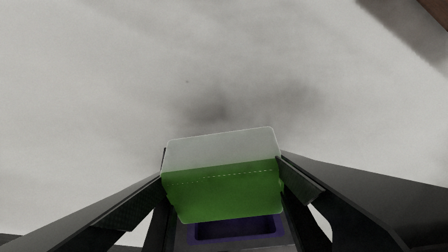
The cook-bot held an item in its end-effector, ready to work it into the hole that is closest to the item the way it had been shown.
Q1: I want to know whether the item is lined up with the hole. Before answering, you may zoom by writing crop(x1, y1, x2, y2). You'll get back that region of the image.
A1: crop(150, 92, 310, 252)
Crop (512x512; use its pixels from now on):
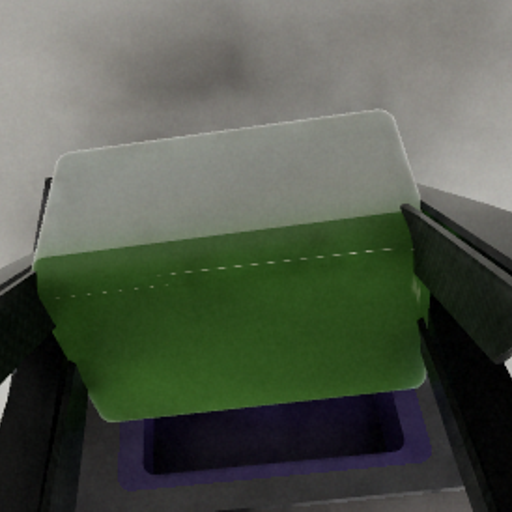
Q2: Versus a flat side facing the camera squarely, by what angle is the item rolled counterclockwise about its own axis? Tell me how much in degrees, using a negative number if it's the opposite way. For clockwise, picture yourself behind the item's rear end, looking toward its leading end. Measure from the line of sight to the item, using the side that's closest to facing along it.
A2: -8.2
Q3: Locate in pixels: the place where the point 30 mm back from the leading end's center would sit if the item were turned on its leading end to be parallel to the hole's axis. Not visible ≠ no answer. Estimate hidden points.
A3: [255, 224]
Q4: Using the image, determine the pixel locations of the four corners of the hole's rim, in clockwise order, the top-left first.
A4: [145, 348], [375, 328], [407, 450], [142, 476]
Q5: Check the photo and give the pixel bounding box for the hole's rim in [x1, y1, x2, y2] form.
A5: [142, 328, 407, 476]
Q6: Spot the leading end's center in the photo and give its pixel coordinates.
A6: [257, 336]
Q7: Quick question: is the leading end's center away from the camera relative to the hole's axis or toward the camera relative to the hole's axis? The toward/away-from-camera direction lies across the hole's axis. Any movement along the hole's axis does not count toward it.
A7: Toward
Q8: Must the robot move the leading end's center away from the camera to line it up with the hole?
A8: Yes
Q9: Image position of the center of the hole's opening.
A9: [268, 396]
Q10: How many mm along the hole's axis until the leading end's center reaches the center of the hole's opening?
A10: 36.9 mm
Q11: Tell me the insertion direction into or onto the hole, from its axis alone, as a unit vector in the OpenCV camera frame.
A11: [0.03, 0.75, 0.66]
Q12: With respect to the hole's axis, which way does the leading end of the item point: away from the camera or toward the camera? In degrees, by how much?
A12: Toward, 1.0°
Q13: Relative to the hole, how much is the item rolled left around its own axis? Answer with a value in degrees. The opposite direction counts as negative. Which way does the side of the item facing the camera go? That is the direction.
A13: 2.3
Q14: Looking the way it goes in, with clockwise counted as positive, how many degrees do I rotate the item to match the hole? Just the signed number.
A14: -2.3
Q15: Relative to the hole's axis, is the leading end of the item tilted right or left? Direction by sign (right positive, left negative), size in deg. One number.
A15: 6.9
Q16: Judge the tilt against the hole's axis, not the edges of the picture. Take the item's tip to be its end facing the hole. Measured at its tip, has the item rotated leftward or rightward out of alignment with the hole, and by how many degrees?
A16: Rightward, 6.9°
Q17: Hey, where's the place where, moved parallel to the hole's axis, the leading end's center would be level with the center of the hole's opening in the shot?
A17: [258, 432]
